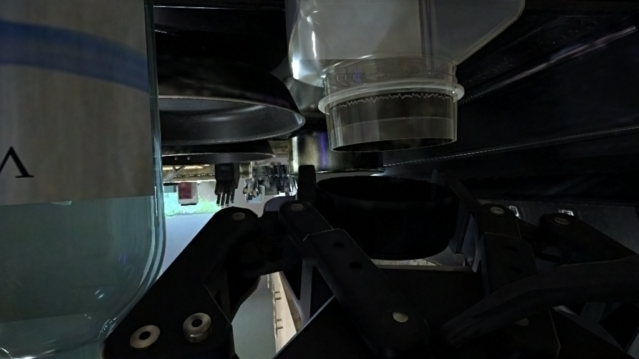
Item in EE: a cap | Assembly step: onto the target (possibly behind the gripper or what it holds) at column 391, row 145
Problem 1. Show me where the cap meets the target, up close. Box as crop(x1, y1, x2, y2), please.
crop(230, 50, 520, 340)
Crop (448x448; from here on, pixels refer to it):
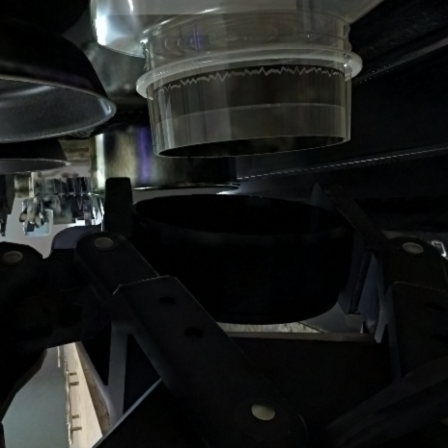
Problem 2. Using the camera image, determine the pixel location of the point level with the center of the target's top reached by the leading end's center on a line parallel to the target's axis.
(230, 150)
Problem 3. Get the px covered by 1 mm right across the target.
4.0
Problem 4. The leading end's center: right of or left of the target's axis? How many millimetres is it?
Left, 4.7 mm
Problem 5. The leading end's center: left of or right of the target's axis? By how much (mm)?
Left, 4.7 mm
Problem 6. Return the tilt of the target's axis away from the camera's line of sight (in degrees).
85.0°
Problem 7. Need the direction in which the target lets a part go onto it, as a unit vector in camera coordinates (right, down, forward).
[-0.06, -1.00, 0.01]
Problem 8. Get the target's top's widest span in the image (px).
196 px
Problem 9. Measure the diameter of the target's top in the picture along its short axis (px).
17 px
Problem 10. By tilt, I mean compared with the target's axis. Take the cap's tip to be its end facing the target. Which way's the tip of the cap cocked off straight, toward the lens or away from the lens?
Toward
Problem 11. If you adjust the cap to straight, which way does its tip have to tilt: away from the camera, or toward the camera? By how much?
Away from the camera, 9.7 degrees
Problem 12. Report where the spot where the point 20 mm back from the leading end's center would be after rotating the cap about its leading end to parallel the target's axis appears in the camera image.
(239, 287)
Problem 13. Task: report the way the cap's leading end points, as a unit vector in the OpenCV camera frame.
[0.03, -0.98, -0.18]
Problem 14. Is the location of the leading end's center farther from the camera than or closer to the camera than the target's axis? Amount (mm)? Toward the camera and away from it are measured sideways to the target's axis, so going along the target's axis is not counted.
Can't tell exactly from this view: somewhere between 0.0 mm and 12.0 mm farther. I'd look again from closer, or from another side.
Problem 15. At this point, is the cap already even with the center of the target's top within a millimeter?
No
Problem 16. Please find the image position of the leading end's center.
(234, 211)
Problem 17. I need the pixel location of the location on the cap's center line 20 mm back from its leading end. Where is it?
(230, 284)
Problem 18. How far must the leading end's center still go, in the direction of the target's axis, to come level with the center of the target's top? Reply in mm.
16.0 mm
